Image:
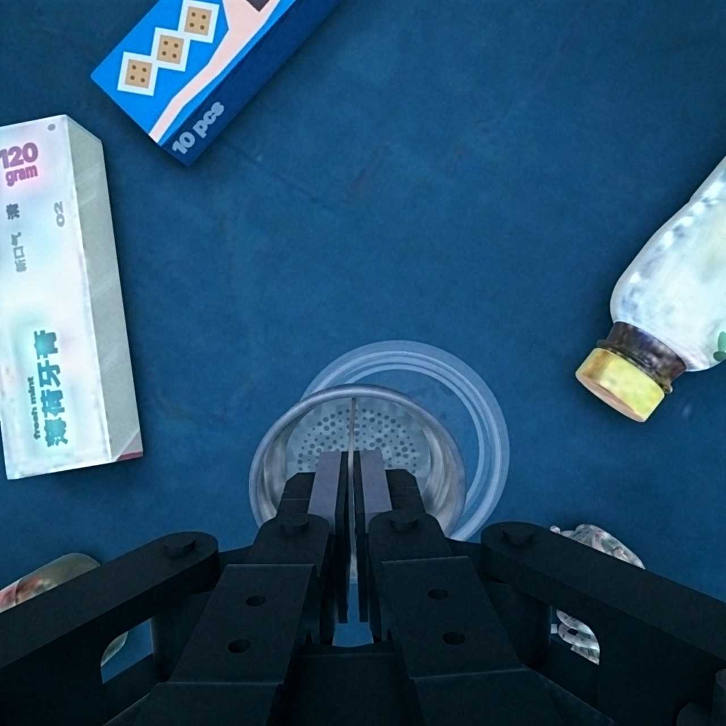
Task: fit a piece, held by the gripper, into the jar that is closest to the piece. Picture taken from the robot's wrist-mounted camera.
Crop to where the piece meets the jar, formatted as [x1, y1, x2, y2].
[150, 260, 580, 690]
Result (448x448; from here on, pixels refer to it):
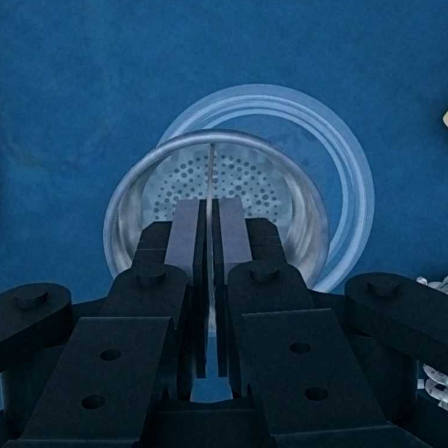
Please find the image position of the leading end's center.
(216, 211)
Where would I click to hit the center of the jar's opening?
(254, 206)
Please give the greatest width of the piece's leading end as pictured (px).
173
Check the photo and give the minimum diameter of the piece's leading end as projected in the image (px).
156
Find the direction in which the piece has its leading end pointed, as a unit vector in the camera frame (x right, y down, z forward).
[-0.02, -0.31, 0.95]
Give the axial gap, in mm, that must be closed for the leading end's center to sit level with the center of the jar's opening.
Unclear from nearly end-on: about 10 to 30 mm. A look from the side would settle it.
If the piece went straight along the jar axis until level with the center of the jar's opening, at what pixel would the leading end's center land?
(221, 205)
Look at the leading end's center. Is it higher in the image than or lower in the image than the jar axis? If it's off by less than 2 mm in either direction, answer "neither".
neither
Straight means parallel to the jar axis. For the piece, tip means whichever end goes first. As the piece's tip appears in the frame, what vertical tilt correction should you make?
Tip tilted down
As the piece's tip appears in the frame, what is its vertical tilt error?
Tip tilted up
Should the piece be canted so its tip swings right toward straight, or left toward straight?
Right
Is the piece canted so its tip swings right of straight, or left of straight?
Left
